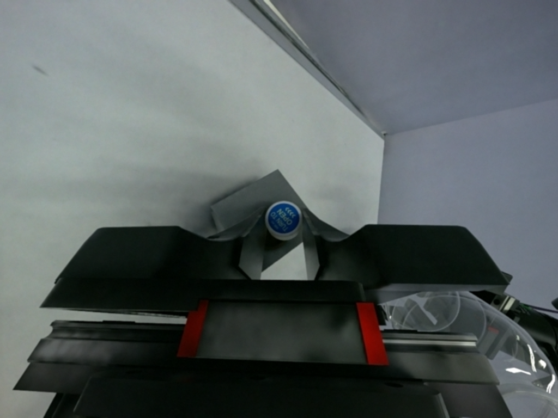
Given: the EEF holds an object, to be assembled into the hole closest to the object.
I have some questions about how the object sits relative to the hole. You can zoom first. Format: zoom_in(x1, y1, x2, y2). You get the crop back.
zoom_in(230, 190, 330, 290)
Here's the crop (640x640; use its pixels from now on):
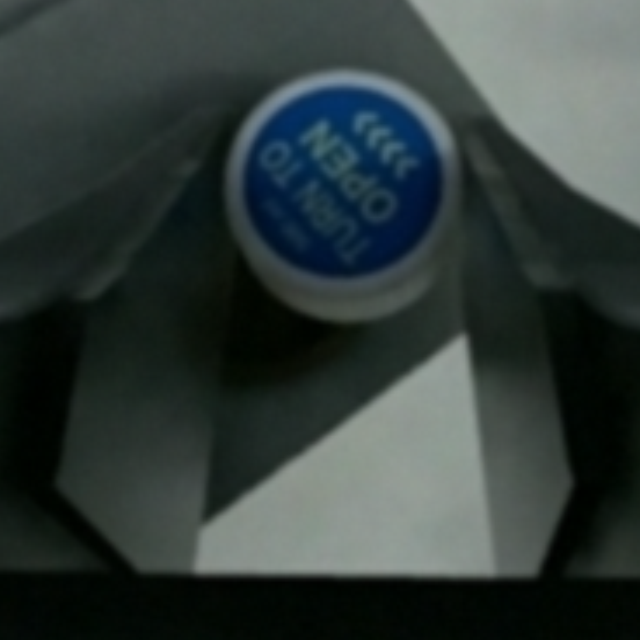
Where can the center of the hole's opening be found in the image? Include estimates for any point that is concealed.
[254, 250]
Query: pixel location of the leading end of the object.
[347, 211]
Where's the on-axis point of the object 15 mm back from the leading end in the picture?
[342, 180]
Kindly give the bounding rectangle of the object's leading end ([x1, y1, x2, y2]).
[238, 107, 458, 321]
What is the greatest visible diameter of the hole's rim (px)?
220 px
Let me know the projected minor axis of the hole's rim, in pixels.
216 px
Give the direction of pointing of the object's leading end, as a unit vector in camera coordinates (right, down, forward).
[0.07, 0.33, 0.94]
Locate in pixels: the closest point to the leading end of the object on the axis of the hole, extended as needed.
[263, 222]
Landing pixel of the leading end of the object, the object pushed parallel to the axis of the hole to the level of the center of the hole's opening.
[329, 240]
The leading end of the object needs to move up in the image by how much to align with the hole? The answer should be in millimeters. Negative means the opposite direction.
-1.9
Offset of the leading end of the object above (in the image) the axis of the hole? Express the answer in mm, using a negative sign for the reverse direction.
1.9
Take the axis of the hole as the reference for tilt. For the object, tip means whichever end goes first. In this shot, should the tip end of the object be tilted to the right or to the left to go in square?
It should be tilted to the left.
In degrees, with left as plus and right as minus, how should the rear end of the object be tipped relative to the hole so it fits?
-11°
